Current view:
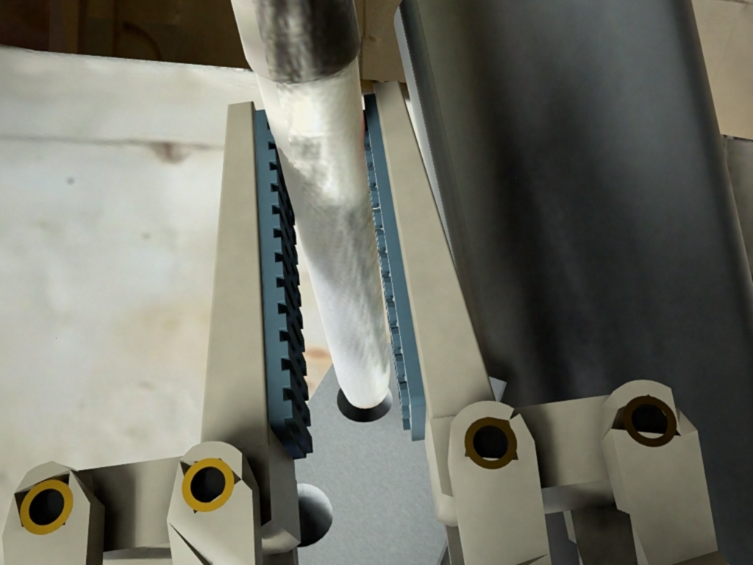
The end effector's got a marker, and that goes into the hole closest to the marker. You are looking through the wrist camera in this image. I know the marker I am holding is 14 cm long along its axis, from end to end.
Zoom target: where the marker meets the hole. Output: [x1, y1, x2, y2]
[120, 140, 480, 500]
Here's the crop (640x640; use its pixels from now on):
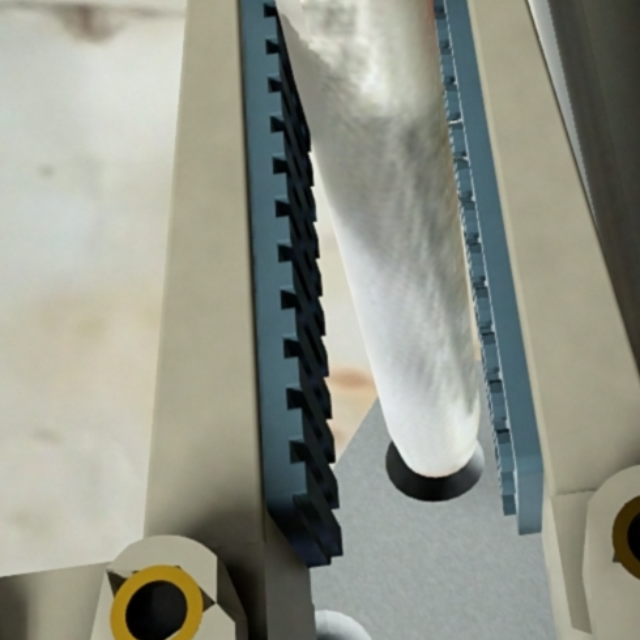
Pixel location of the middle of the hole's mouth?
(433, 458)
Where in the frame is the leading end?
(437, 442)
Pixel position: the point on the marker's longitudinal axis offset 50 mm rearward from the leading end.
(404, 270)
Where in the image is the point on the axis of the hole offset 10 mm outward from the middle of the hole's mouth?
(433, 423)
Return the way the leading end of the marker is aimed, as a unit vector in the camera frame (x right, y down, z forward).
[0.07, 0.57, 0.82]
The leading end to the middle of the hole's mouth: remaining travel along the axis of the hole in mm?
18 mm
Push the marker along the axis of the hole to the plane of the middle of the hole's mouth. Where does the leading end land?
(437, 503)
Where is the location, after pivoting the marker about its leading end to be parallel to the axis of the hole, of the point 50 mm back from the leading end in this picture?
(437, 214)
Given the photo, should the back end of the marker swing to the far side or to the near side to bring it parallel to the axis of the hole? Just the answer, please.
Far side
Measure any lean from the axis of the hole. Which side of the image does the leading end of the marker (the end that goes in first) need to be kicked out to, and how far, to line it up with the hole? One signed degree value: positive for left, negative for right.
5°
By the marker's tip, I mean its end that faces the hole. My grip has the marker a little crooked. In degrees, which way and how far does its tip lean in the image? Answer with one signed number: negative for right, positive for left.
-5°
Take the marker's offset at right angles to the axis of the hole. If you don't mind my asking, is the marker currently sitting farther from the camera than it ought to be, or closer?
closer
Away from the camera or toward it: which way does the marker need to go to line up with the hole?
away
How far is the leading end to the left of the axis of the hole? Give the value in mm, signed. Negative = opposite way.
-1
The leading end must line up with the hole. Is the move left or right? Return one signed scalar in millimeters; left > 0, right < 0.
1
